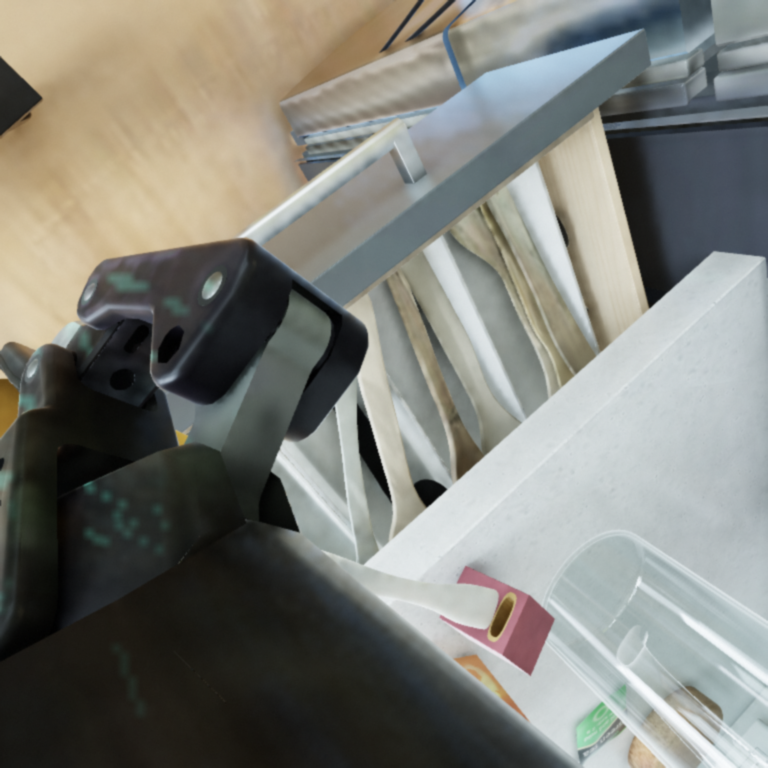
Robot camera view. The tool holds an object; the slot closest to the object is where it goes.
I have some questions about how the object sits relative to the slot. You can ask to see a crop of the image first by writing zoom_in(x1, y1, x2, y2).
zoom_in(390, 520, 520, 650)
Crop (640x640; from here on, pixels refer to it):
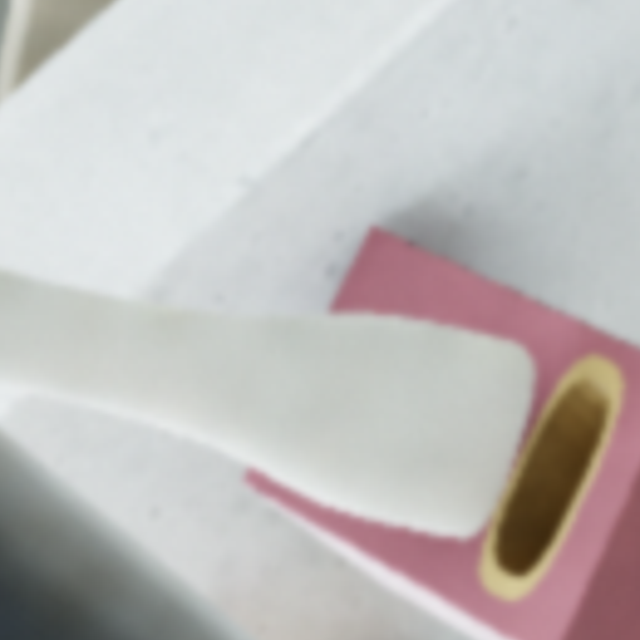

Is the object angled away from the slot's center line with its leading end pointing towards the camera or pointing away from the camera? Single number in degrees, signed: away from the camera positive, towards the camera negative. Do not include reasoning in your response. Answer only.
6

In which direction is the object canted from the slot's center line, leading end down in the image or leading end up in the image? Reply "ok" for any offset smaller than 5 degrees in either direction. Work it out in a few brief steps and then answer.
Leading end at (502, 442)
50 mm back along its center line: (255, 388)
If it were straight, that would be at (286, 264)
The difference has a component of 114.7 px down in the image
At about 9.81 px/mm, that's 114.7 / 9.81 = 11.7 mm
Its tail end leans asin(11.7 / 50) = 14° that way, so its leading end points up in the image
Final answer: Up

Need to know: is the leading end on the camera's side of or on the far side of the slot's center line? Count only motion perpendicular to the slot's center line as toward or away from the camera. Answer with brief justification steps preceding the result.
Leading end at (502, 442), slot at (552, 475)
Gap along the axis ≈ 7.4 mm
Pushed straight in, it lands at (530, 465)
Its miss has a component of 23.9 px away from the camera
Scale that way ≈ 7.91 px/mm
Offset = 23.9 / 7.91 = 3.0 mm
Final answer: Far side

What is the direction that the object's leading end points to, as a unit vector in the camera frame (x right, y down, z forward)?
[0.65, 0.39, 0.65]
